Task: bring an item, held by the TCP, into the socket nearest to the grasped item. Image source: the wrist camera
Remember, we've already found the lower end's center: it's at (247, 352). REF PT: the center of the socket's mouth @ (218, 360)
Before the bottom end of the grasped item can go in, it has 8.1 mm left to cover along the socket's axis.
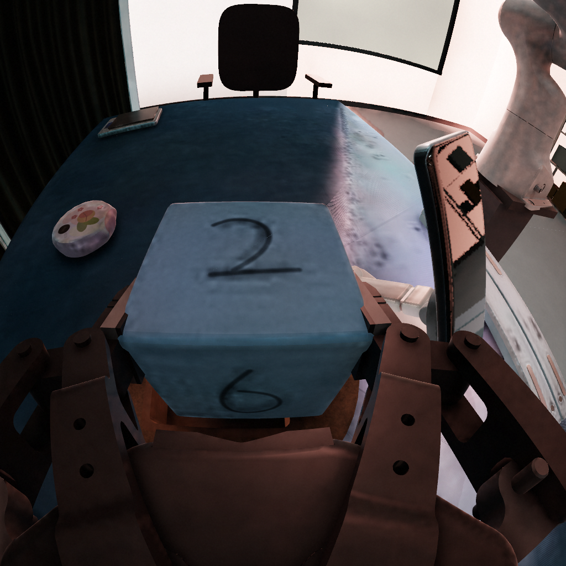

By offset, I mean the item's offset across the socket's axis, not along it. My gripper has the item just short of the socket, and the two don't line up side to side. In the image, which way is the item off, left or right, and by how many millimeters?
Right, 16.0 mm
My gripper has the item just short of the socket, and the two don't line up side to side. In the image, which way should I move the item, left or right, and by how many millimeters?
Left, 16.0 mm
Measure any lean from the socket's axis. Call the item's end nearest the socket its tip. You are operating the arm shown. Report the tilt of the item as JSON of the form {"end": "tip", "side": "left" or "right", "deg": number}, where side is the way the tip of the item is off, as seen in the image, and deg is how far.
{"end": "tip", "side": "left", "deg": 1.8}
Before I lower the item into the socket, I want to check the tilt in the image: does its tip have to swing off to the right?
Yes
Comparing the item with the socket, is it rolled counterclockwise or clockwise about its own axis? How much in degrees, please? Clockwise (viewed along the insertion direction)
0.3° counterclockwise
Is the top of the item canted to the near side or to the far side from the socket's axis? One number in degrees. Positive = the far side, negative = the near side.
5.7
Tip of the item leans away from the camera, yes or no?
No
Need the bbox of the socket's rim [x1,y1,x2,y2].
[148, 303, 290, 427]
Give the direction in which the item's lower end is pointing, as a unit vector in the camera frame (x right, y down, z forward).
[-0.07, 0.69, 0.72]
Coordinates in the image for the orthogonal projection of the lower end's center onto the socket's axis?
(216, 354)
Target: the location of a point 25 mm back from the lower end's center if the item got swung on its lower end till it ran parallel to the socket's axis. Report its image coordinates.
(245, 329)
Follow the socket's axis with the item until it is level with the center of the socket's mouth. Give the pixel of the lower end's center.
(248, 358)
